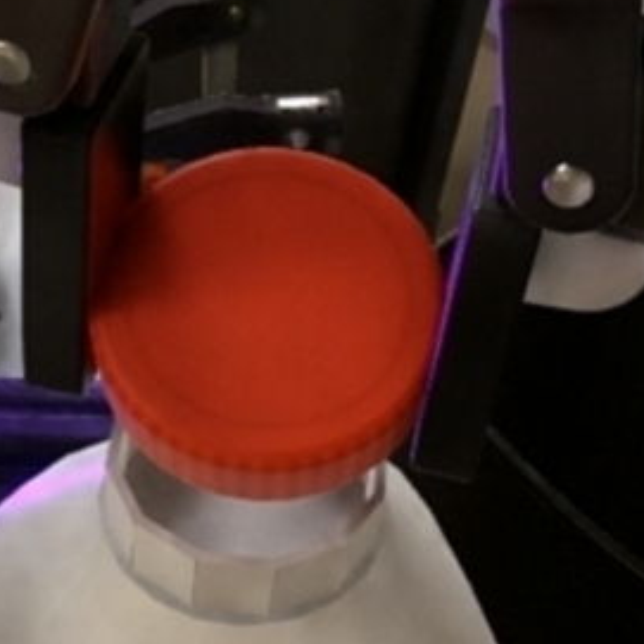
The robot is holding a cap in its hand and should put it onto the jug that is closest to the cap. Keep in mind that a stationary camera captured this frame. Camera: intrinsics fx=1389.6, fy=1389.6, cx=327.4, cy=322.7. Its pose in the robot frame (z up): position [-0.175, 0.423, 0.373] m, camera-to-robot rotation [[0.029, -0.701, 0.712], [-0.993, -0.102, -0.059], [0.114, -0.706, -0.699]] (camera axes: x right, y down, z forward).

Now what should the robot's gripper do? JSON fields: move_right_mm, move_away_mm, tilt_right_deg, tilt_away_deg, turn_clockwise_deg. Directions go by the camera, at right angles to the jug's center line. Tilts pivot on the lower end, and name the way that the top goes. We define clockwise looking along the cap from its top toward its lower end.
{"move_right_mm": -0.9, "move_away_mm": -6.8, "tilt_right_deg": 2, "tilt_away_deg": 20, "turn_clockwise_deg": 0}

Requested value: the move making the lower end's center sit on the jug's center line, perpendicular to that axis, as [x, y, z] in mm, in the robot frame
[-6.8, 1.0, 0.0]

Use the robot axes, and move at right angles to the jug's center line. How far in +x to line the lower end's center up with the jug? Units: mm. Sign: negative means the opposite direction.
-6.8

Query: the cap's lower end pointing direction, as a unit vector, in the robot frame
[0.33, -0.05, -0.94]

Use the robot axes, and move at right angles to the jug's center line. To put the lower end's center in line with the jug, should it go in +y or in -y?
+y
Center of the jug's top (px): (248, 450)
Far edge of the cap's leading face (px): (283, 200)
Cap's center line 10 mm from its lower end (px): (269, 307)
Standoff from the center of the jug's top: 11.5 mm
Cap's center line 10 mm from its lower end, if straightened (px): (275, 283)
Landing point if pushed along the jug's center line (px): (260, 409)
